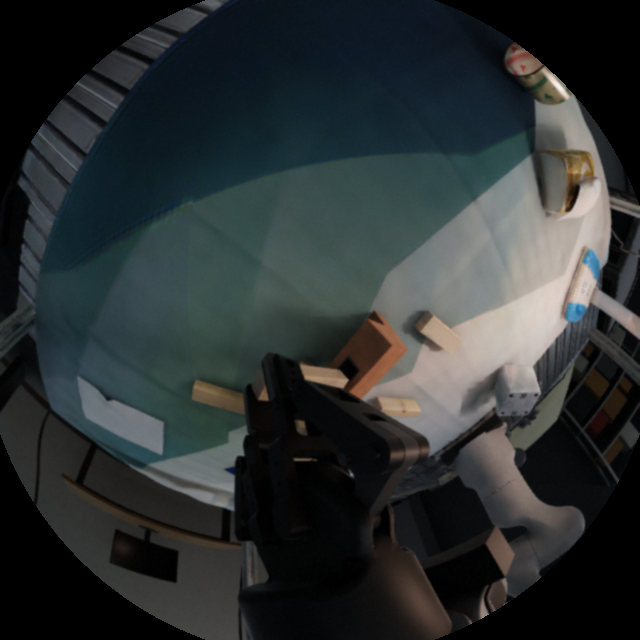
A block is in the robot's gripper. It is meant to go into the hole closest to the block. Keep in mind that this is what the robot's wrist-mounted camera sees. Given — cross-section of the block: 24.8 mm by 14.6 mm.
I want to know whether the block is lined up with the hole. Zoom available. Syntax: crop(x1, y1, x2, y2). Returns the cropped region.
crop(250, 310, 400, 460)
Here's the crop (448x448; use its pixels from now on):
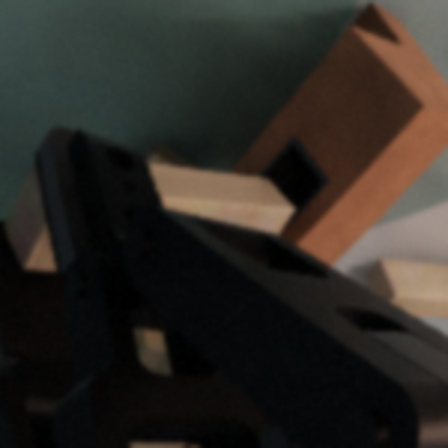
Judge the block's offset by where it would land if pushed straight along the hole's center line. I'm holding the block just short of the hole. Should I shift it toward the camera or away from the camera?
I should shift it toward the camera.
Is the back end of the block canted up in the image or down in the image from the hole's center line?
Up
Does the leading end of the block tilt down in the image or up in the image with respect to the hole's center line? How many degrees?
Down, 2°
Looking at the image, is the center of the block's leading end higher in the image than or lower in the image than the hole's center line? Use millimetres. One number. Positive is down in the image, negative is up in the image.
9.6
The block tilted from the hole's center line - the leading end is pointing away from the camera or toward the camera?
Toward
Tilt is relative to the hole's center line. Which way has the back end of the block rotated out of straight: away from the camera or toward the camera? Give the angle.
Away from the camera, 3°
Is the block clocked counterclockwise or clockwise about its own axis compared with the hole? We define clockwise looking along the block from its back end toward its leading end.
Counterclockwise
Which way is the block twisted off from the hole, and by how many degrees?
Counterclockwise, 9°
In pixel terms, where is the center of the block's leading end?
(259, 226)
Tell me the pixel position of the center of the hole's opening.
(279, 193)
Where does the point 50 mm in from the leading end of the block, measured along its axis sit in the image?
(121, 217)
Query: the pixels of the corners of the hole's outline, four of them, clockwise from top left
(292, 143), (322, 182), (266, 242), (240, 202)
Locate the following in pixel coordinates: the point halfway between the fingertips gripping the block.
(56, 216)
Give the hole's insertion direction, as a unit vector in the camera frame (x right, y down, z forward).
[0.68, 0.20, 0.70]
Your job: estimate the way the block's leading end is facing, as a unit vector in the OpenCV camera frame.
[0.71, 0.23, 0.66]
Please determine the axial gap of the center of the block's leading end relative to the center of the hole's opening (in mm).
4.2 mm
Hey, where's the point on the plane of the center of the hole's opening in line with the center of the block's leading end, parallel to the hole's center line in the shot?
(268, 225)
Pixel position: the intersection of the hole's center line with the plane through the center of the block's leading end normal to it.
(270, 193)
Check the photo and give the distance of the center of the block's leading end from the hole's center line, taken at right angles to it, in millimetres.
10.3 mm
